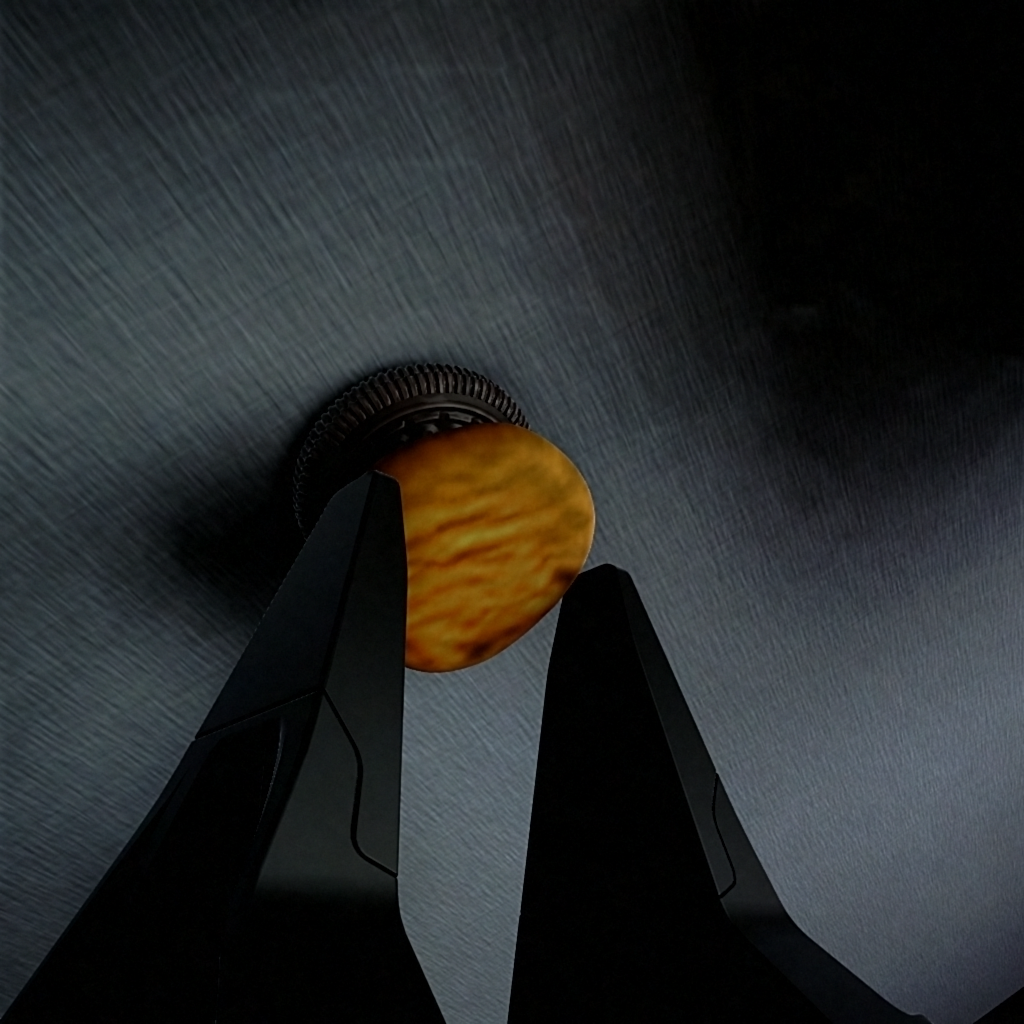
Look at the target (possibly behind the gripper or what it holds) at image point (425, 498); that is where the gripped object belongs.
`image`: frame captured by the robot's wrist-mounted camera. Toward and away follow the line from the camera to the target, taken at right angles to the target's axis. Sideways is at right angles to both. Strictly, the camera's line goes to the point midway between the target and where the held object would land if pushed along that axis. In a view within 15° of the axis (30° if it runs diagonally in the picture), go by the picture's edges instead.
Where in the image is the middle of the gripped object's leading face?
(455, 543)
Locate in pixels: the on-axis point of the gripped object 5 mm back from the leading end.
(467, 561)
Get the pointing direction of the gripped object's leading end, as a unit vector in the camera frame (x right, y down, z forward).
[-0.42, -0.52, 0.75]
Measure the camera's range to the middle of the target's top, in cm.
15.7 cm
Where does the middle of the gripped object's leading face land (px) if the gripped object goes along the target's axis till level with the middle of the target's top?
(419, 487)
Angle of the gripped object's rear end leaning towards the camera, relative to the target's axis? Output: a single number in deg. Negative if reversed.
0
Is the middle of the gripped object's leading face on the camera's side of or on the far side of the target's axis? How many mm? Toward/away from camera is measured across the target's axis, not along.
camera's side, 2.7 mm
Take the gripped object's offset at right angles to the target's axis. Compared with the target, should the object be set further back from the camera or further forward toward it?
Further back
